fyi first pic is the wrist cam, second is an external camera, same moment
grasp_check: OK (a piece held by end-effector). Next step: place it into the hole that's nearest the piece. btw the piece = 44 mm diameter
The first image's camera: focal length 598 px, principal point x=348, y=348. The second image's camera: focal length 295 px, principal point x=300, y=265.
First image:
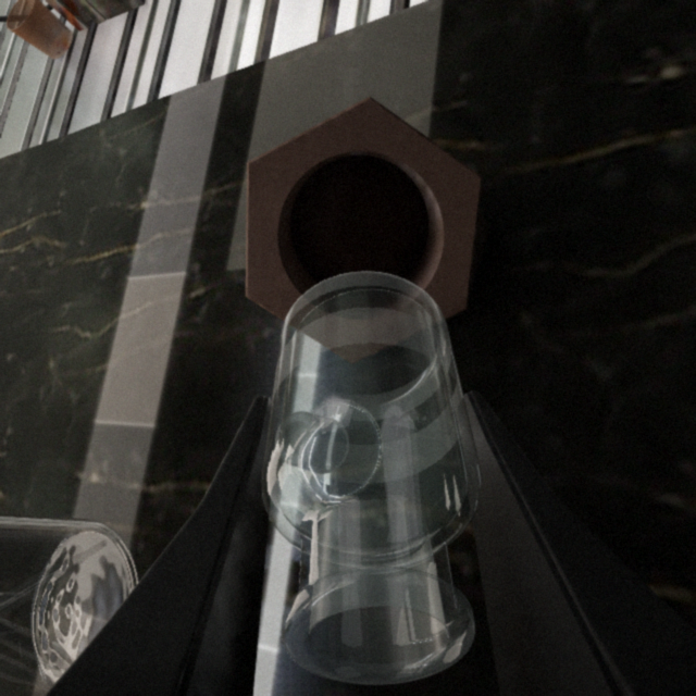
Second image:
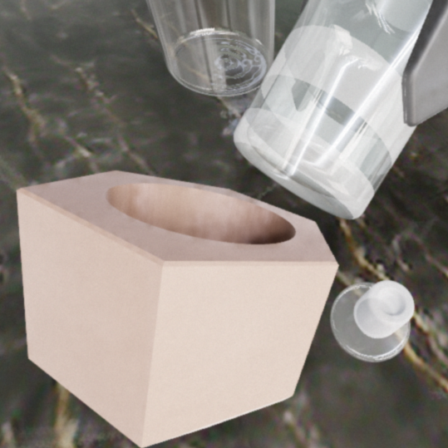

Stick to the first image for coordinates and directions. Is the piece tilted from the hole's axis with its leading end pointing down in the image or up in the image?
Up
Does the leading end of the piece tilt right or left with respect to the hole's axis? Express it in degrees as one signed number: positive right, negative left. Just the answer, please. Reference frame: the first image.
-1
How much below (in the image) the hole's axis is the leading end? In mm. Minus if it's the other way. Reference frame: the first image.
25.1
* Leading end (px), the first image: x=364, y=337
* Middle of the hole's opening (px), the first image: x=360, y=238
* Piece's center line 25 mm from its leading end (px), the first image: x=367, y=402
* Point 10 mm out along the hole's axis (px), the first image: x=361, y=242
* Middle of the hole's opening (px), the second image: x=210, y=209
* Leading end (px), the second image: x=294, y=185
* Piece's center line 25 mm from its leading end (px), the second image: x=337, y=111
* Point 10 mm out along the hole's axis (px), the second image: x=217, y=169
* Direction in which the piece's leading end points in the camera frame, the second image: [-0.52, 0.85, 0.07]
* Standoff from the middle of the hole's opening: 9.7 mm
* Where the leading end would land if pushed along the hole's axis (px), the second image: x=285, y=216
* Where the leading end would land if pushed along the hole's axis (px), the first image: x=363, y=328
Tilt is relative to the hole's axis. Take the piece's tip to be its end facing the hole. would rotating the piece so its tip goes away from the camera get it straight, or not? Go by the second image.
yes
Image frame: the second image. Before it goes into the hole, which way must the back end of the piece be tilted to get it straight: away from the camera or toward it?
The back end must be tilted 13° toward the camera.
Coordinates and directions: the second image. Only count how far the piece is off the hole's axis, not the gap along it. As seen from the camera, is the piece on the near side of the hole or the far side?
far
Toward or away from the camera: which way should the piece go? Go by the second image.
Toward the camera
